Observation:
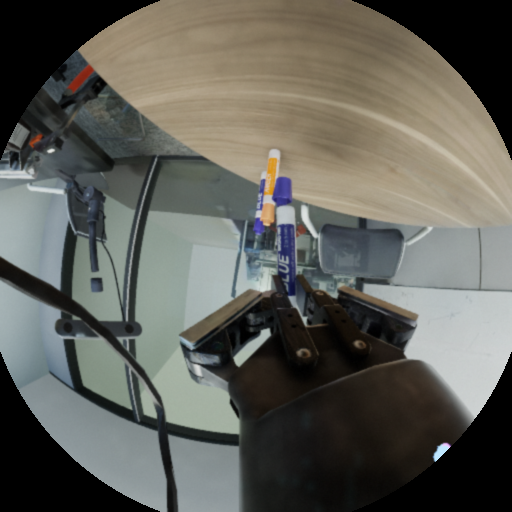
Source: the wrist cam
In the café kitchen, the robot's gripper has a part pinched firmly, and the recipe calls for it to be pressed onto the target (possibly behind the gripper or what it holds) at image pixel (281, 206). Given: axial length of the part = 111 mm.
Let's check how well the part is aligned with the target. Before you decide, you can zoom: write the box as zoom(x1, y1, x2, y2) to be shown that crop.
zoom(240, 170, 340, 270)
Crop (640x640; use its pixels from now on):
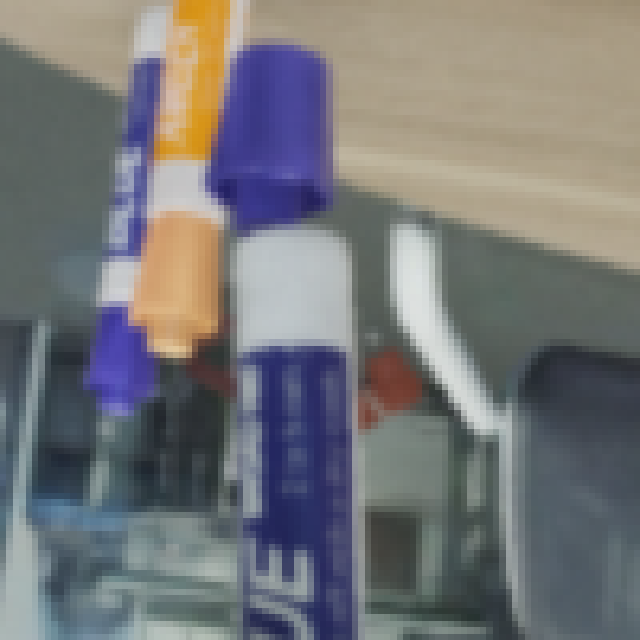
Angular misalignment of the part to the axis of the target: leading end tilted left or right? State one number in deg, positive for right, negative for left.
-7
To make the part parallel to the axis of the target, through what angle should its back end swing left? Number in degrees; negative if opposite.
7
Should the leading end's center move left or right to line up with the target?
left
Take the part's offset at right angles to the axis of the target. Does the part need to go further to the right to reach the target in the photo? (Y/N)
N
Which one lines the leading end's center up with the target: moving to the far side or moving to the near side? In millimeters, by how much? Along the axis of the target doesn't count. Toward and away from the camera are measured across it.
Hard to tell from this view: somewhere between 8 mm to the near side and 4 mm to the far side. I'd look again from closer, or from another side.
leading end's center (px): [290, 248]
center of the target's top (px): [265, 232]
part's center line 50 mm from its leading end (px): [301, 585]
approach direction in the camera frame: [0.13, -0.99, 0.08]
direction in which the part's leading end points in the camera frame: [0.00, -0.99, 0.13]
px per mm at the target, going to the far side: 2.3
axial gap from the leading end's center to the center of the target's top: 2 mm
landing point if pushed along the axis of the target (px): [292, 234]
